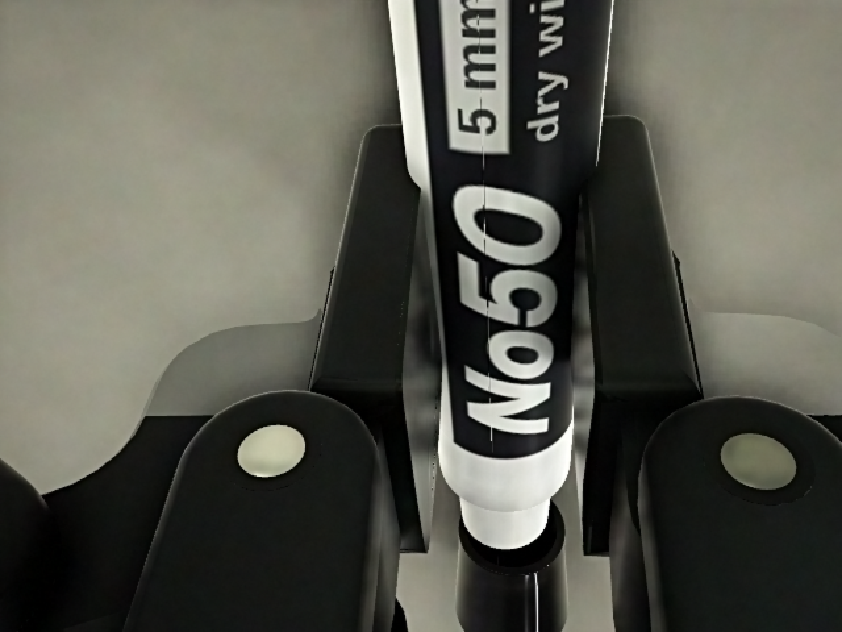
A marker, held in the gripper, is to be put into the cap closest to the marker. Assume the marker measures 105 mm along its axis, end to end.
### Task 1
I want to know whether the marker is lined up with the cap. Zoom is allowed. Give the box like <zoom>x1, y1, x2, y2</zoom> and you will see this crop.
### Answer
<zoom>330, 172, 790, 632</zoom>
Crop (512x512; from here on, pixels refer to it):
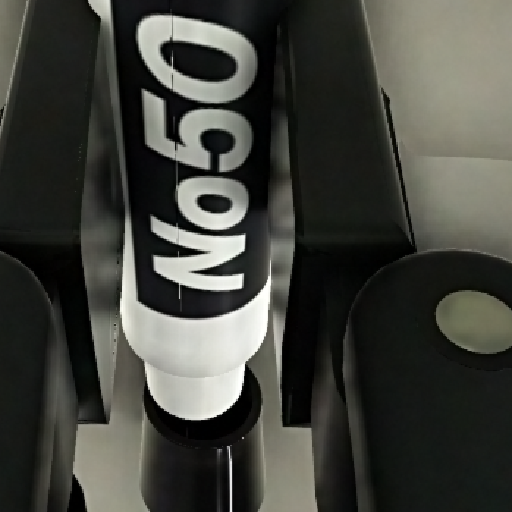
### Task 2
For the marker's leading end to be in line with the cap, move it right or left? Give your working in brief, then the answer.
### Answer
Leading end at [194, 377], cap at [202, 394]
Gap along the axis ≈ 6.3 mm
Pushed straight in, it lands at [194, 404]
Its miss has a component of 7.3 px left
Scale that way ≈ 7.65 px/mm
Offset = 7.3 / 7.65 = 1.0 mm
=> right
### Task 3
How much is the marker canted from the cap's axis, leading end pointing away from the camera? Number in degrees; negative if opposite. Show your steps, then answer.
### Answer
If it were straight, the marker would be seen about 33° from end-on
It's seen about 34° from end-on
Its tail end leans 34 - 33 = 1° farther from the camera, so its leading end points closer to the camera
=> -1
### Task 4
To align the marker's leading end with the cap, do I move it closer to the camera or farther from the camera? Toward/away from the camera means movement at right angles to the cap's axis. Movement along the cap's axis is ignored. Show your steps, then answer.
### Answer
Leading end at [194, 377], cap at [202, 394]
Gap along the axis ≈ 6.3 mm
Pushed straight in, it lands at [194, 404]
Its miss has a component of 10.2 px closer to the camera
Scale that way ≈ 6.67 px/mm
Offset = 10.2 / 6.67 = 1.5 mm
=> farther
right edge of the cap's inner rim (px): [253, 395]
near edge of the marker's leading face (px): [194, 420]
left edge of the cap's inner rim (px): [151, 393]
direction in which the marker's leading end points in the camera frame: [0.08, 0.73, 0.68]
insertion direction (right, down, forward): [0.08, 0.73, 0.68]
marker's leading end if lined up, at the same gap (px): [202, 367]
